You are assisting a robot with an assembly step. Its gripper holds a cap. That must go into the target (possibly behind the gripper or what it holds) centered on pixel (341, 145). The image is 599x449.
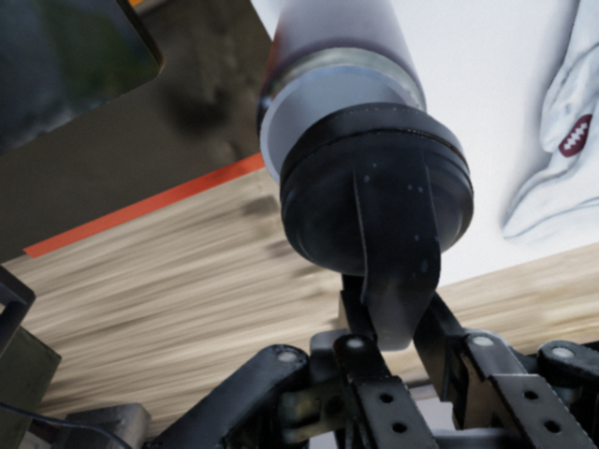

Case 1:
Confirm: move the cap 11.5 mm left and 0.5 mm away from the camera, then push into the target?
Not yet. Tilt the cap's rear end 14° towards the camera, pivoting on its leading end. Then make that move, and push it straight in.
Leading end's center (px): (368, 166)
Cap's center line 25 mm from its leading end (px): (375, 211)
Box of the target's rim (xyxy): [267, 73, 416, 204]
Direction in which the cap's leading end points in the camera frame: [-0.01, -0.80, 0.59]
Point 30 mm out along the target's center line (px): (343, 182)
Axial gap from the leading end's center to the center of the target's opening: 20.6 mm
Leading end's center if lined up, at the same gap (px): (342, 169)
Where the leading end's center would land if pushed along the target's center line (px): (365, 142)
